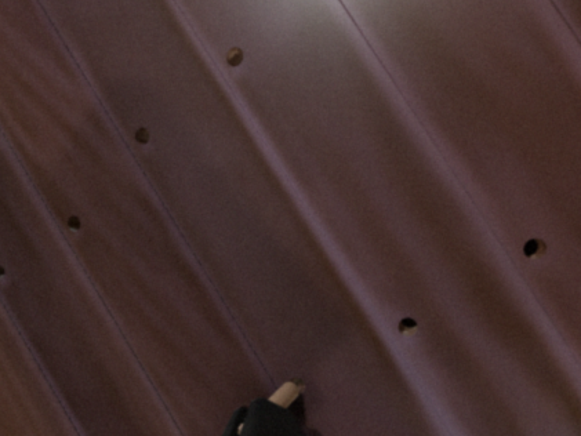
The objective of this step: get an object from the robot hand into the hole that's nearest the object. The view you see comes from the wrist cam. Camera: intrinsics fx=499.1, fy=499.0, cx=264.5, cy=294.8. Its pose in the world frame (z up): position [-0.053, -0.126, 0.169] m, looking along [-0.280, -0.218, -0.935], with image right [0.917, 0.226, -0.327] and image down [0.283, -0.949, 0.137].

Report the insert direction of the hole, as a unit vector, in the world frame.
[0.00, 0.00, -1.00]

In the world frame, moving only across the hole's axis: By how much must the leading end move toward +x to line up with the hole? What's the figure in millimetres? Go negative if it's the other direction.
1.1

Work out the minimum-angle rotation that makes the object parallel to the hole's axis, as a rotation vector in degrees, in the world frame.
[-8, 6, 0]

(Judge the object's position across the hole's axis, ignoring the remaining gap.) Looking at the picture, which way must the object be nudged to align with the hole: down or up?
Up

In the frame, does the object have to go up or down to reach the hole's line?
It has to go up in the frame.

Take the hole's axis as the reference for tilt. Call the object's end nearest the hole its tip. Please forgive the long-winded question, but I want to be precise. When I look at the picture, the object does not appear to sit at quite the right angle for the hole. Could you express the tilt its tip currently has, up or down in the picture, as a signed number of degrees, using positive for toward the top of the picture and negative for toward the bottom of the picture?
+6°
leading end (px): [291, 389]
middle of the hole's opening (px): [296, 385]
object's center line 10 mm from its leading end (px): [278, 402]
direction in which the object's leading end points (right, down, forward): [0.44, -0.23, 0.87]
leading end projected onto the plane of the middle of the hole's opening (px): [292, 387]
